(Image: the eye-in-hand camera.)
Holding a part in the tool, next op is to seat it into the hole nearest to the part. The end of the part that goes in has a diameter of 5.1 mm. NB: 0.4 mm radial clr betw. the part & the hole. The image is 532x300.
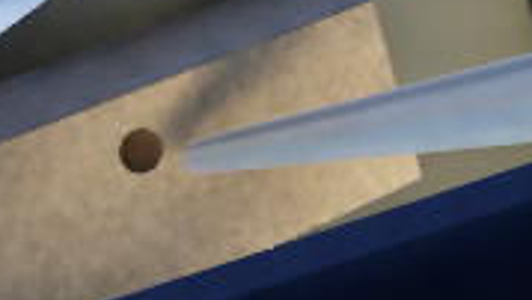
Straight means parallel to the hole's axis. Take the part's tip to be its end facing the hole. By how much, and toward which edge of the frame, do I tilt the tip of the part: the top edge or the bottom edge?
9° toward the top edge
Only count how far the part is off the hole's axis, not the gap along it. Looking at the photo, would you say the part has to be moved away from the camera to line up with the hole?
Yes
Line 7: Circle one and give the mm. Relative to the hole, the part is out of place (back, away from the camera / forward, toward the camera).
Forward, toward the camera, 2.5 mm
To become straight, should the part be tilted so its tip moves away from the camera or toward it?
It should be tilted so its tip moves toward the camera.
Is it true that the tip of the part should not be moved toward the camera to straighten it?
No
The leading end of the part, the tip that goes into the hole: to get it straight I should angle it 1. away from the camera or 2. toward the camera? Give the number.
2
